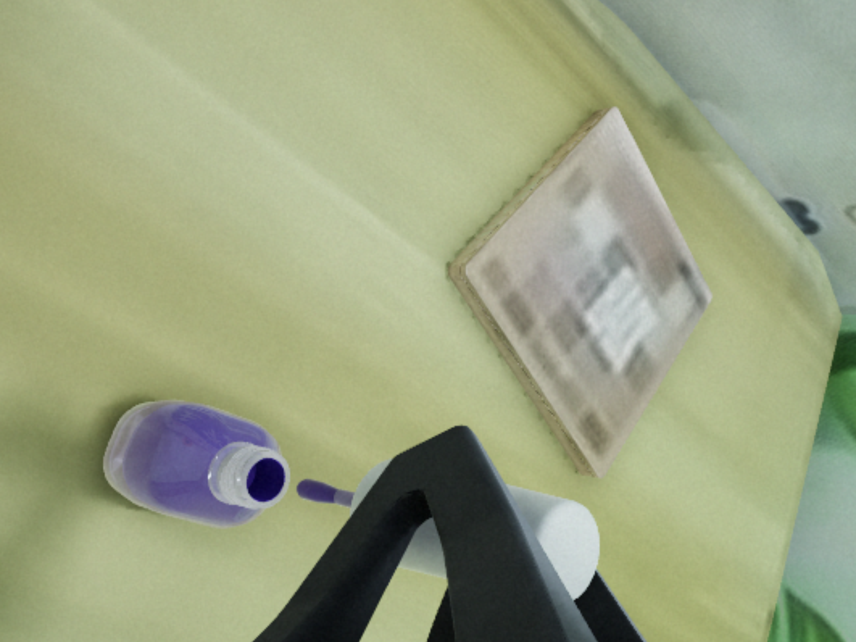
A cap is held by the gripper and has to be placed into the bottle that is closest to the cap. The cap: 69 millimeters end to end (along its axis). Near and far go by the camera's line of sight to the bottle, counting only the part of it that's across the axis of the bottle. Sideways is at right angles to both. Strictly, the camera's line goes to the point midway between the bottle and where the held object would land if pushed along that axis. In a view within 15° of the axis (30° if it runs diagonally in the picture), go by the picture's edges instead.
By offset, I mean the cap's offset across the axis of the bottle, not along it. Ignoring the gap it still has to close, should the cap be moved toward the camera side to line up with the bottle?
No
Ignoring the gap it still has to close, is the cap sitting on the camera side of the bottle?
Yes
